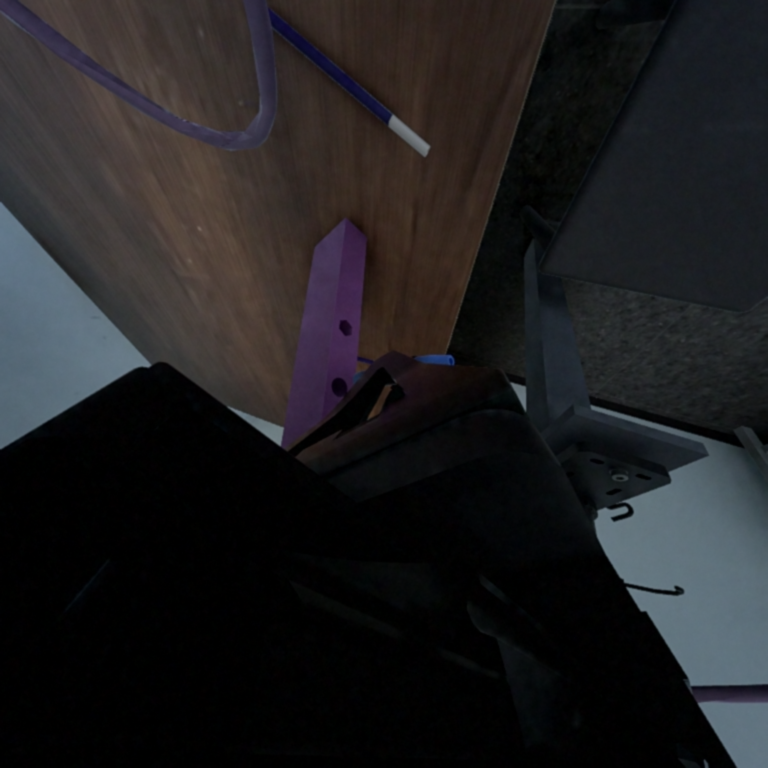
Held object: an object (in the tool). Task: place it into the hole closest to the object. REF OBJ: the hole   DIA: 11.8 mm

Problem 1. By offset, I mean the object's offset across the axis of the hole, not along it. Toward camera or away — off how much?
3 mm toward the camera.

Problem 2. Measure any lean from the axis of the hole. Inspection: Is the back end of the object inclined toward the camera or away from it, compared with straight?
The back end is inclined 6° toward the camera.

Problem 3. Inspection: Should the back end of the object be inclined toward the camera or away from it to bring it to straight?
The back end should be inclined 6° away from the camera.

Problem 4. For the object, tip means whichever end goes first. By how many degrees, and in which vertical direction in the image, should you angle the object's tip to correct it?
3° down

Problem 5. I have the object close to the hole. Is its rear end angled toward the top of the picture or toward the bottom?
Bottom

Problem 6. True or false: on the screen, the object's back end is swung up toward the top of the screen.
False
